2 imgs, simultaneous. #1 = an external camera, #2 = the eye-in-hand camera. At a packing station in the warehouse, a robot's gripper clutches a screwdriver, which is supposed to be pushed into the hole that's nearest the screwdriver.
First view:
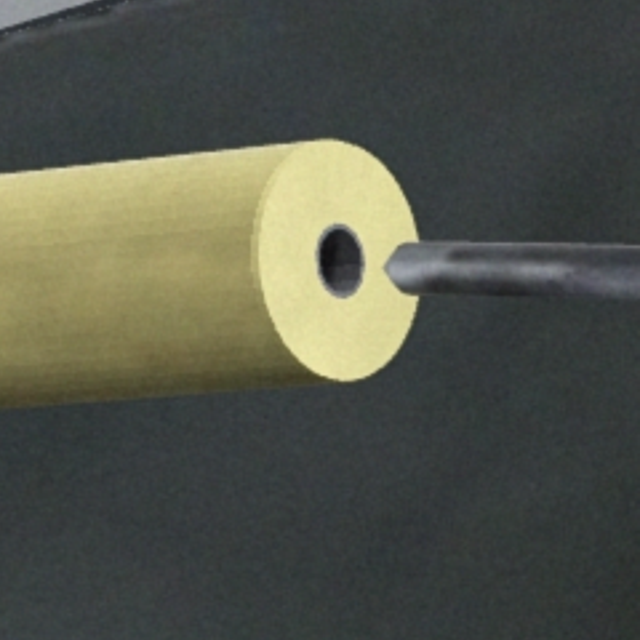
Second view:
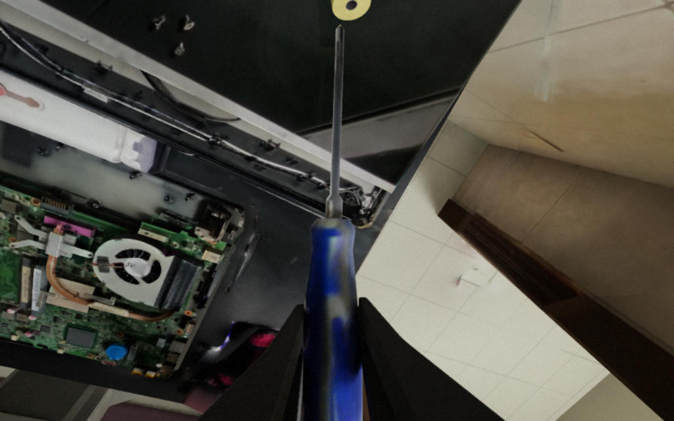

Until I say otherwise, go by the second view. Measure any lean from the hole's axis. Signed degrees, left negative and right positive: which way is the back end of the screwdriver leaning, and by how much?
-9°
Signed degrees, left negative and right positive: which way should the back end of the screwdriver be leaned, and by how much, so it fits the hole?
+9°
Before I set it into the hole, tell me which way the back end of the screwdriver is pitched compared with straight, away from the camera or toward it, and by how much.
Toward the camera by 3°
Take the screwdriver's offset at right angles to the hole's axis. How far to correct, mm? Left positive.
-6.2 mm
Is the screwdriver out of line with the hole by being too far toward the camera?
Yes
